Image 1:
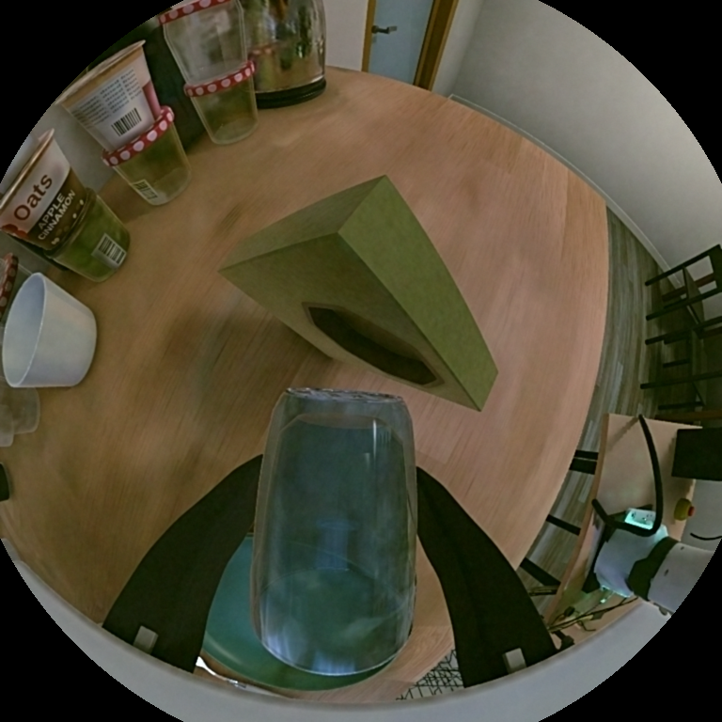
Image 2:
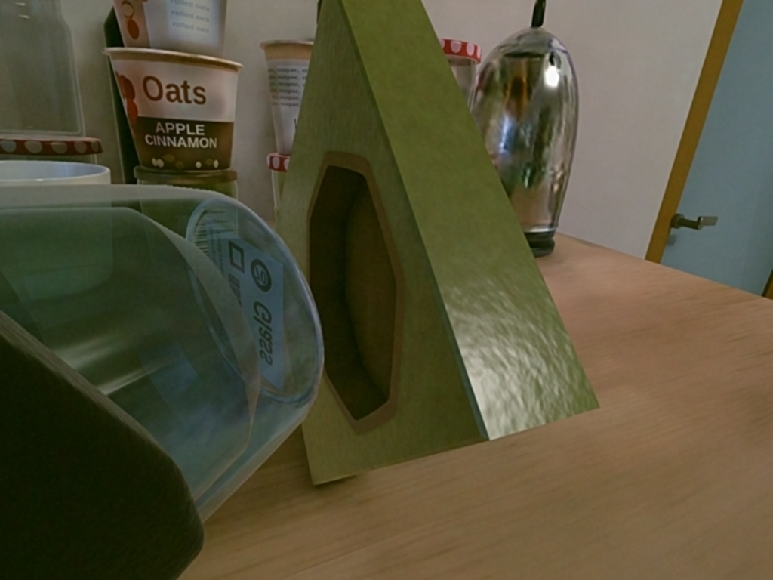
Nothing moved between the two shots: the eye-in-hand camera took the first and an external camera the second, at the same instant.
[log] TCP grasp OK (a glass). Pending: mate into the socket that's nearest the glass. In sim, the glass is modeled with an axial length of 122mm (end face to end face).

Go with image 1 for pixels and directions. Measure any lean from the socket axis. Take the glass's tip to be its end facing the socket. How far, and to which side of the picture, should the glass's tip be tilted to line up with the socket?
26° to the right
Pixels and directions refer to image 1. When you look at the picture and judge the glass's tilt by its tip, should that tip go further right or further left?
The tip should go further right.
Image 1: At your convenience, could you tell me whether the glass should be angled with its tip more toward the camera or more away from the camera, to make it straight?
Away
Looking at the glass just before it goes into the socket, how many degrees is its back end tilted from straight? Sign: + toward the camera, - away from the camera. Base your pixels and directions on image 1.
-7°
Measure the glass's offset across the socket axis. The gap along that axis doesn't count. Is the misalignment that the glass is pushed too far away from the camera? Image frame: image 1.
Yes
